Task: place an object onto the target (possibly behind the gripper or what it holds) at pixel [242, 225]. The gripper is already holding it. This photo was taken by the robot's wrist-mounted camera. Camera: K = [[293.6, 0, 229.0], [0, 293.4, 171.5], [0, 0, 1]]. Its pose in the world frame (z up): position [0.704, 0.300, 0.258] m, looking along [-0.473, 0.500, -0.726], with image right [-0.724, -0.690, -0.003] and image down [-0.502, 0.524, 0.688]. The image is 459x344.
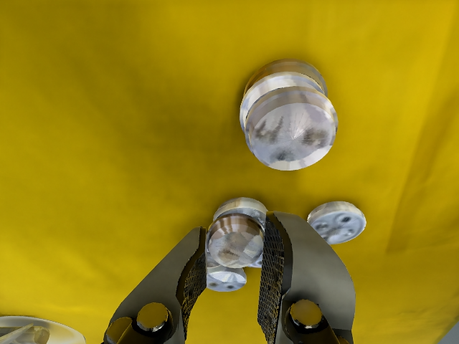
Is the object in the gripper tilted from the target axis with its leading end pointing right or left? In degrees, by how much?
left, 1°
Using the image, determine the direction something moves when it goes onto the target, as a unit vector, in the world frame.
[0.00, 0.00, -1.00]
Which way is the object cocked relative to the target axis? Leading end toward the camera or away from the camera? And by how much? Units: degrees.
away, 19°
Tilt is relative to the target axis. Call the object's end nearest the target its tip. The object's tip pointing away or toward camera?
away
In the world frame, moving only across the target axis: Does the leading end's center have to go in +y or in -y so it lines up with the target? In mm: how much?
-y, 4.2 mm
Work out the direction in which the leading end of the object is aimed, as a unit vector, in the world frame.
[-0.22, 0.24, -0.94]
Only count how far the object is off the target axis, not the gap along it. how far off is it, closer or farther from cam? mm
farther, 2.9 mm
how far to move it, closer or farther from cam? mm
closer, 2.9 mm
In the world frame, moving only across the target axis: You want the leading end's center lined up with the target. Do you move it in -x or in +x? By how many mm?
0.0 mm
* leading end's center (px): [235, 237]
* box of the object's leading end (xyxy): [206, 212, 265, 260]
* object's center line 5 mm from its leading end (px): [236, 244]
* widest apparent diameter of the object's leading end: 59 px
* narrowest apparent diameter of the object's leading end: 48 px
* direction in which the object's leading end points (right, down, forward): [-0.01, -0.41, 0.91]
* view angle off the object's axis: 37°
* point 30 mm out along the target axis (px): [244, 292]
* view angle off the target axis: 54°
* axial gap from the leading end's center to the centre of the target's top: 4.1 mm
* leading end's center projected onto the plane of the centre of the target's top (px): [235, 229]
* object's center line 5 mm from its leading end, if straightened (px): [235, 247]
